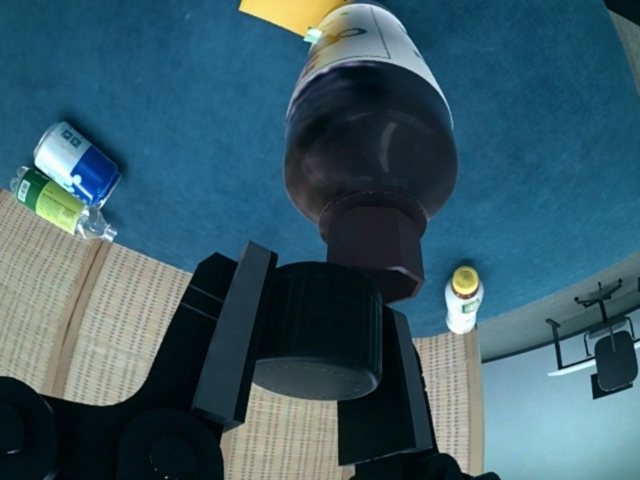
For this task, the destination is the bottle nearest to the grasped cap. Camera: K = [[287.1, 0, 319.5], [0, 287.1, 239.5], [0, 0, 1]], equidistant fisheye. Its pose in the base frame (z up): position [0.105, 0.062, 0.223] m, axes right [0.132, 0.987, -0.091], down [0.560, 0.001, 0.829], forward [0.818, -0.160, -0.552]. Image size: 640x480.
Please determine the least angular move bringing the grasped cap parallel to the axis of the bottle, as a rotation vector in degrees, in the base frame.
[1, 12, 0]
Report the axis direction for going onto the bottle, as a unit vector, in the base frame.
[0.00, 0.00, -1.00]
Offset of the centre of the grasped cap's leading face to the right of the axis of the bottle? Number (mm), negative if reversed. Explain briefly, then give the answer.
Leading end at [318, 304], bottle at [373, 289]
Gap along the axis ≈ 5.0 mm
Pushed straight on, it lands at [320, 284]
Its miss has a component of 53.9 px to the left
Scale that way ≈ 4.1 px/mm
Offset = 53.9 / 4.1 = 13.1 mm
Final answer: -13.1
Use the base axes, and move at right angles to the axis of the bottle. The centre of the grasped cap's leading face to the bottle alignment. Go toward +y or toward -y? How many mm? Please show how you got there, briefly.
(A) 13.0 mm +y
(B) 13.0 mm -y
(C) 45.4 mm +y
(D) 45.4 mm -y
Move to the right ≈ 13.1 mm, along [0.07, 1.00, 0.00]
Move away from the viewer ≈ 1.2 mm, along [1.00, -0.07, 0.00]
y: 13.1 × 1.0 + 1.2 × -0.07 = 13.0 mm
Final answer: A
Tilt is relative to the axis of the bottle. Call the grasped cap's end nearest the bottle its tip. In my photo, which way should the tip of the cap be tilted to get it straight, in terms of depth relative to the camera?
Toward the camera
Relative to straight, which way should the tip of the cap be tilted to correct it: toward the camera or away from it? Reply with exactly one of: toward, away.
toward
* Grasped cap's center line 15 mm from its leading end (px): [310, 363]
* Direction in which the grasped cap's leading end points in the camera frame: [0.10, -0.70, 0.71]
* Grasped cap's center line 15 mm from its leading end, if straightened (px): [311, 366]
